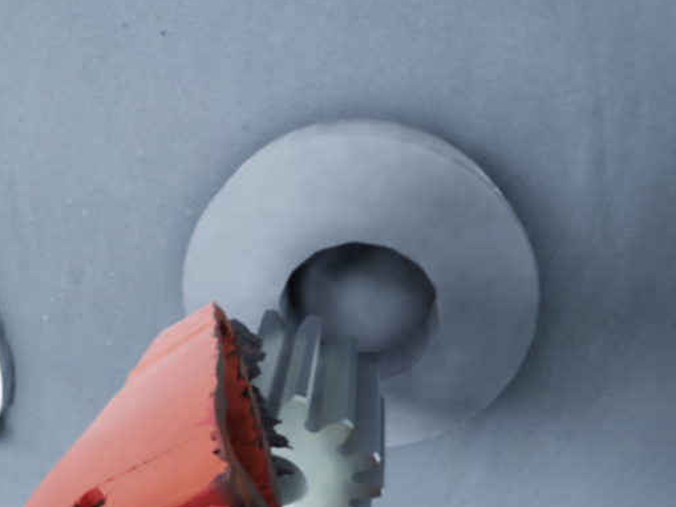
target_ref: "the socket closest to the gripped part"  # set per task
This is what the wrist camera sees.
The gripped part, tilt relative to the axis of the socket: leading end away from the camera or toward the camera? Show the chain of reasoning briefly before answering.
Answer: If it were straight, the gripped part would be seen about 41° from end-on
It's seen about 40° from end-on
Its tail end leans 41 - 40 = 1° toward the camera, so its leading end points away from the camera
=> Away
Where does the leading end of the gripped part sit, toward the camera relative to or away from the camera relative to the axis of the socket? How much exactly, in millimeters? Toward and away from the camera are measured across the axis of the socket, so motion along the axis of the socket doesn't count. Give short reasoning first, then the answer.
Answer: Leading end at [285, 394], socket at [359, 318]
Gap along the axis ≈ 33.7 mm
Pushed straight in, it lands at [304, 313]
Its miss has a component of 3.8 px away from the camera
Scale that way ≈ 3.19 px/mm
Offset = 3.8 / 3.19 = 1.2 mm
=> 1.2 mm away
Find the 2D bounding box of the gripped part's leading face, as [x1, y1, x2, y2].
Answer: [191, 309, 382, 462]
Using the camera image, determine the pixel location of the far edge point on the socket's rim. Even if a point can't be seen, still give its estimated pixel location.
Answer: [347, 381]
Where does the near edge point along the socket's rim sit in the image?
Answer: [372, 243]
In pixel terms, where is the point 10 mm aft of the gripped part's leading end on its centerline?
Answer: [278, 426]
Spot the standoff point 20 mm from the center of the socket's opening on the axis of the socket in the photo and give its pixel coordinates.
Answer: [356, 363]
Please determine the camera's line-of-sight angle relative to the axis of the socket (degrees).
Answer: 32
